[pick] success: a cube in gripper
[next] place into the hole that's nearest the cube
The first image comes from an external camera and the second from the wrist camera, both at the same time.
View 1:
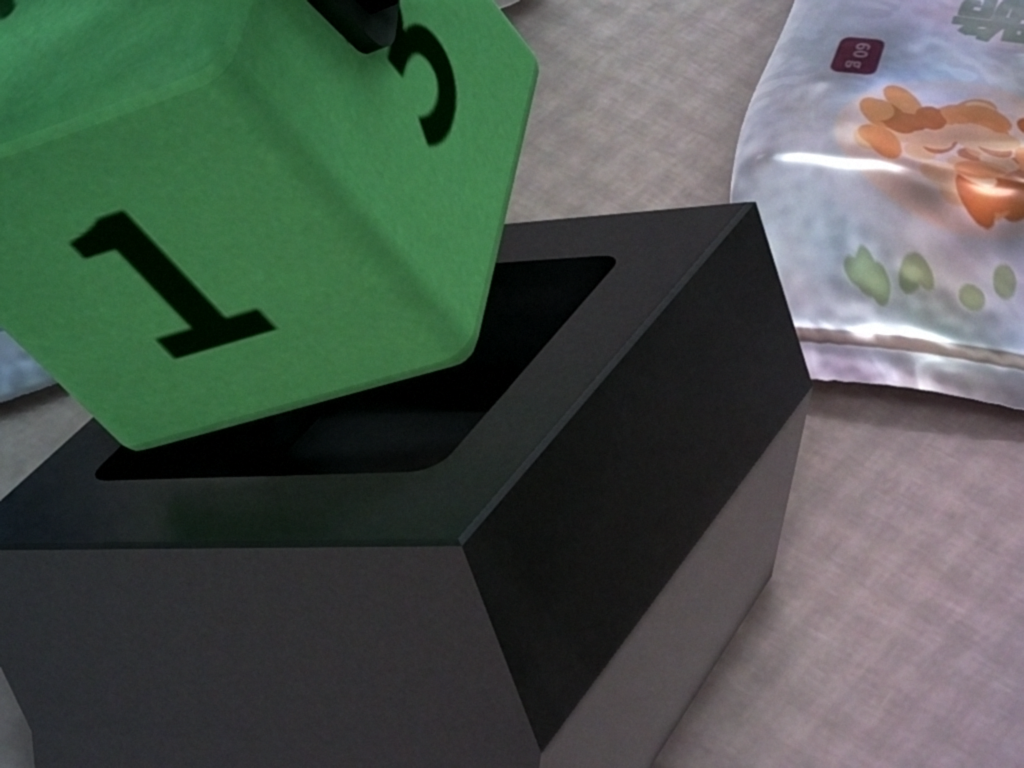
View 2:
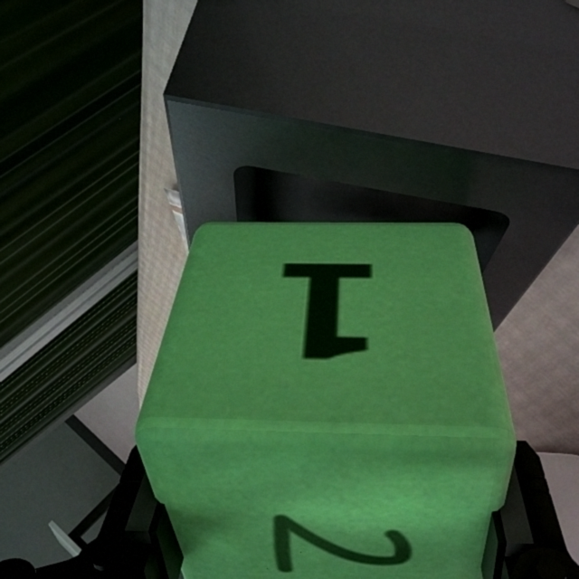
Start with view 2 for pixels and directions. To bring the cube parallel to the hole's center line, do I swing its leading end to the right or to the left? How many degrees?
6° right
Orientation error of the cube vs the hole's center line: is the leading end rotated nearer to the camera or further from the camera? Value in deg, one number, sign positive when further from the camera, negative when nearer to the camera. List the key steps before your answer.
If it were straight, the cube would be seen about 64° from end-on
It's seen about 43° from end-on
Its tail end leans 64 - 43 = 21° nearer to the camera, so its leading end points further from the camera
=> 21
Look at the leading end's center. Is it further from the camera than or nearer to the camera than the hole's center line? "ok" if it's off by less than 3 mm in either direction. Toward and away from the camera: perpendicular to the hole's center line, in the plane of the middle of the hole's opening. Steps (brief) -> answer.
View 2: leading end at x=336, y=317, hole at x=357, y=259
View 1: leading end at x=340, y=258, hole at x=358, y=364
Let g be the gap along the axis, d the offset away from view 2's camera, and s the offset to the right in view 2
s ≈ -3.4 mm
In view 2 it looks 17.7 mm out along the axis: 0.86 g + 0.51 d = 17.7
In view 1 it looks 3.6 mm across the axis (right is positive): 0.62 d - 0.79 s = 3.6
Solving: g = 19.7 mm, d = 1.5 mm
=> ok
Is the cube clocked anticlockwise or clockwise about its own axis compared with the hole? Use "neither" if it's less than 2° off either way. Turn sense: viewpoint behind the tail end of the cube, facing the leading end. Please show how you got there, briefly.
Across its leading end, its midline runs from x=214, y=315 to x=461, y=319
Matched to the hole, that would run from x=214, y=302 to x=457, y=332
So it's rolled about 9° anticlockwise
=> Anticlockwise
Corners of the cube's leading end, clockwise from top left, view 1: x=225, y=168, x=552, y=58, x=476, y=366, x=123, y=461
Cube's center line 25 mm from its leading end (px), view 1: x=254, y=161
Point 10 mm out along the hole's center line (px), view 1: x=338, y=313
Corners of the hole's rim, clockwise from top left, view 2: x=233, y=162, x=522, y=216, x=449, y=331, x=238, y=290
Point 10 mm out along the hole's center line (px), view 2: x=352, y=288
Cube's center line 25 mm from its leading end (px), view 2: x=333, y=381
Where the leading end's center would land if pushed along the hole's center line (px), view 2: x=346, y=260
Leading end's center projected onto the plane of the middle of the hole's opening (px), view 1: x=378, y=358
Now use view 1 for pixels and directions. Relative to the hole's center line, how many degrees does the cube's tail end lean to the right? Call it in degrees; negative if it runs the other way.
-17
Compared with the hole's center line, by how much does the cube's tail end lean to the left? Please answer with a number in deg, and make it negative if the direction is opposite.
17
